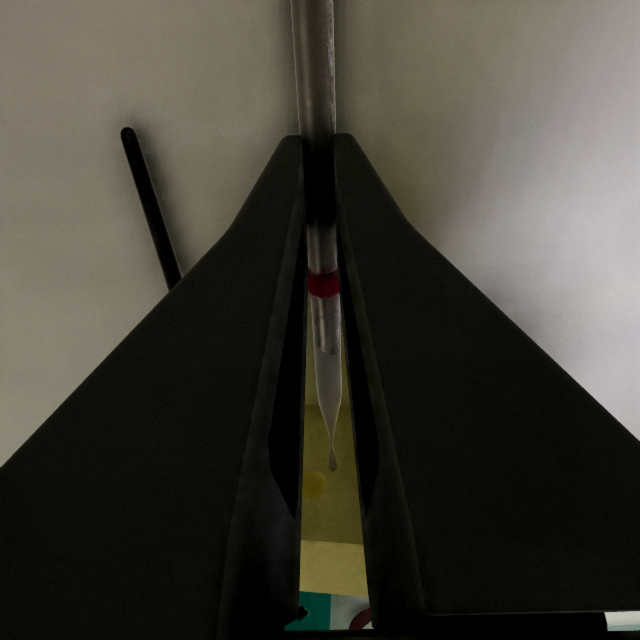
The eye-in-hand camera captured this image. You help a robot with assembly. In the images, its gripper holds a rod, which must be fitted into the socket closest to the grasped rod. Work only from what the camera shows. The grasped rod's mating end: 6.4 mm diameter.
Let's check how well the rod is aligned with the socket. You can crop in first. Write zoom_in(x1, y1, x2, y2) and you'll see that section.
zoom_in(250, 400, 380, 530)
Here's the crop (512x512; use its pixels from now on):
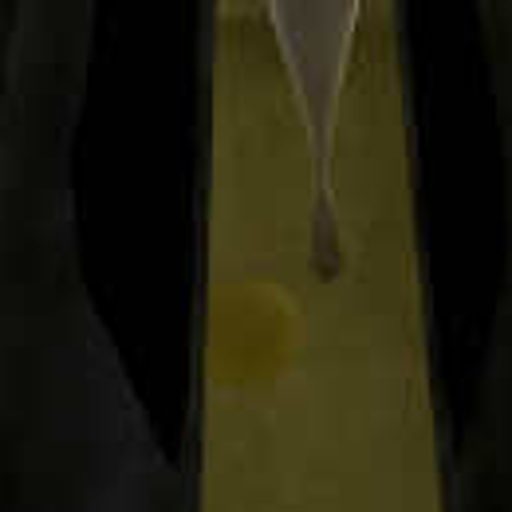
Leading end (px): [326, 280]
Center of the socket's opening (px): [243, 330]
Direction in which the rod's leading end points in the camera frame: [0.04, 0.77, 0.64]
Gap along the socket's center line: 2 mm
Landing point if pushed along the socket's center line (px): [326, 293]
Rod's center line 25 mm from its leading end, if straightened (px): [321, 103]
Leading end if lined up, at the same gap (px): [242, 317]
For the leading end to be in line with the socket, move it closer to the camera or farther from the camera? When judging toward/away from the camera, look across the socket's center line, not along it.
Closer
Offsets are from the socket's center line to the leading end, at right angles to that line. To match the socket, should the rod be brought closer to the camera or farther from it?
Closer
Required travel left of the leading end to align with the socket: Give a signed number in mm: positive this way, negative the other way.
6
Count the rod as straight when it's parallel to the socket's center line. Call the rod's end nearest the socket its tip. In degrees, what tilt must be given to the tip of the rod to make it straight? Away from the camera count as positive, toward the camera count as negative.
+7°
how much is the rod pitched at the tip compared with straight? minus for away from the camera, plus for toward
+7°
